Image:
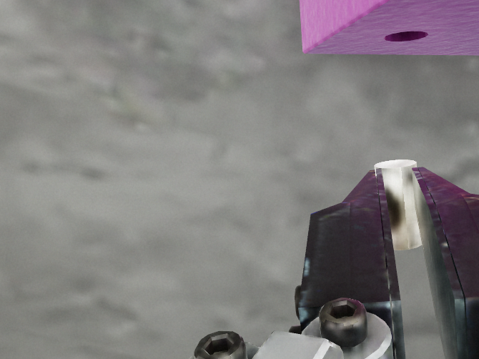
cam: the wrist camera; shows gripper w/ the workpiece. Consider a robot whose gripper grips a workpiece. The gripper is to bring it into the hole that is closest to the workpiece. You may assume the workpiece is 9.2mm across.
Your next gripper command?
Swing the workpiece's tail end 11° toward the viewer, pivoting on its leading end. Shift the workpiece 5 mm to the right and 7 mm away from the viewer. Then slide it straight in.
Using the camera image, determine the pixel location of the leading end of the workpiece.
(395, 163)
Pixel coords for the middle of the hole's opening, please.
(405, 36)
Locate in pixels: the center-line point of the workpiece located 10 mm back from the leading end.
(399, 209)
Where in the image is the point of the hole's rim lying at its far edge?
(405, 41)
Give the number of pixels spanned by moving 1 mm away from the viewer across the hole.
0.9
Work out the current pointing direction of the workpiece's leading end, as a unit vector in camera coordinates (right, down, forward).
[-0.10, -0.99, -0.09]
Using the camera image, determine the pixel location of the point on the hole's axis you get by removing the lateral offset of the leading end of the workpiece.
(416, 162)
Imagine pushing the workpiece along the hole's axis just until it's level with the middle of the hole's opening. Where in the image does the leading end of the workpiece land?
(384, 32)
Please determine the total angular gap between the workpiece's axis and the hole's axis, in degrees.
11°
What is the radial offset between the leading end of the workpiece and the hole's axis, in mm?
8 mm
